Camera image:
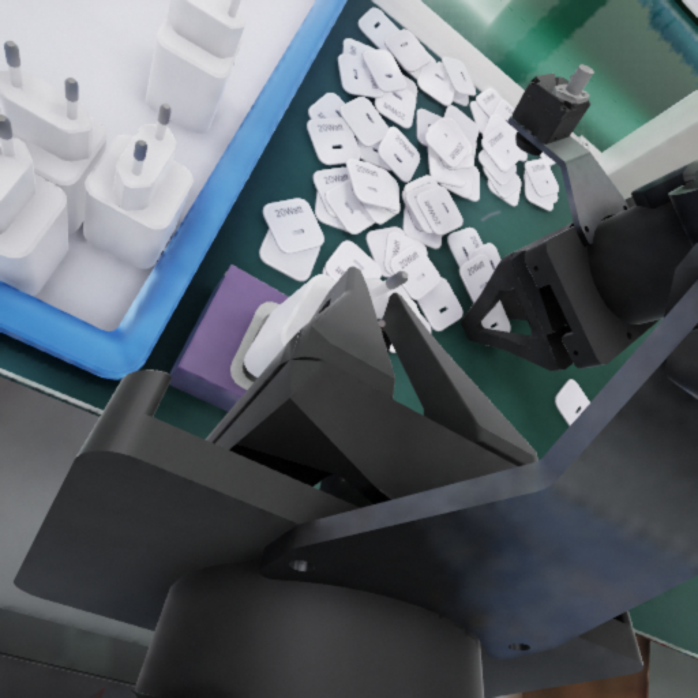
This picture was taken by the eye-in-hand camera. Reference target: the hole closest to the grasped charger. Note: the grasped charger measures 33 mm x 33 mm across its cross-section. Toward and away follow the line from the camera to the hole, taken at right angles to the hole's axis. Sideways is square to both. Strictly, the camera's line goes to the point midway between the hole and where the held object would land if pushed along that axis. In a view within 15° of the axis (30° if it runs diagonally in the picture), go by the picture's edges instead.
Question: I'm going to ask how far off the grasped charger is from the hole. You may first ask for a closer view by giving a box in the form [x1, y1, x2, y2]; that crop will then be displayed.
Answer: [190, 200, 490, 500]
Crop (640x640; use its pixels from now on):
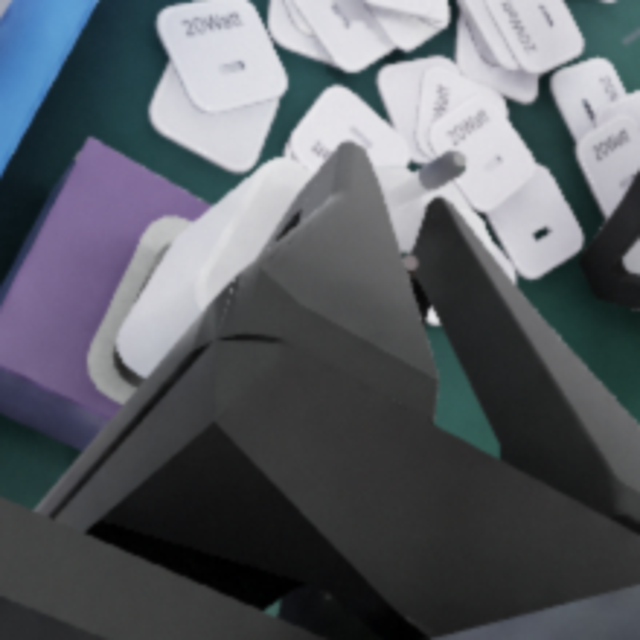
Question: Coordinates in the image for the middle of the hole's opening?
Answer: (209, 335)
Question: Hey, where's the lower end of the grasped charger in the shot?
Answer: (216, 330)
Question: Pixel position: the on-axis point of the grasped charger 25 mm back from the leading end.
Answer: (267, 302)
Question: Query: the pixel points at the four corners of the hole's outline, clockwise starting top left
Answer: (168, 229), (303, 304), (250, 443), (102, 371)
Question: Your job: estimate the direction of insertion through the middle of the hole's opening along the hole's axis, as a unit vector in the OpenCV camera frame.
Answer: [-0.47, 0.24, 0.85]
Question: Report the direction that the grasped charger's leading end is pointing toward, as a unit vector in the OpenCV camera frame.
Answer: [-0.47, 0.21, 0.86]
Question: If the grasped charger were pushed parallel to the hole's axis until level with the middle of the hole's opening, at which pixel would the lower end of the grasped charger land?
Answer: (186, 348)
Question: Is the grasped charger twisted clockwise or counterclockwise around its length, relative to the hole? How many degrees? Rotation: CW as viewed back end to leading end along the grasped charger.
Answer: 6° clockwise
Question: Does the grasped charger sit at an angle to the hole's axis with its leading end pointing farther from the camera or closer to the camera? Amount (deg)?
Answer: 1° farther
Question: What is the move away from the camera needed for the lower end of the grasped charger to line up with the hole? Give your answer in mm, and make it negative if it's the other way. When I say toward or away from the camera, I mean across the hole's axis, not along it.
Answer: 5.9
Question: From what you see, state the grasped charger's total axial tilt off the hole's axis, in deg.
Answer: 2
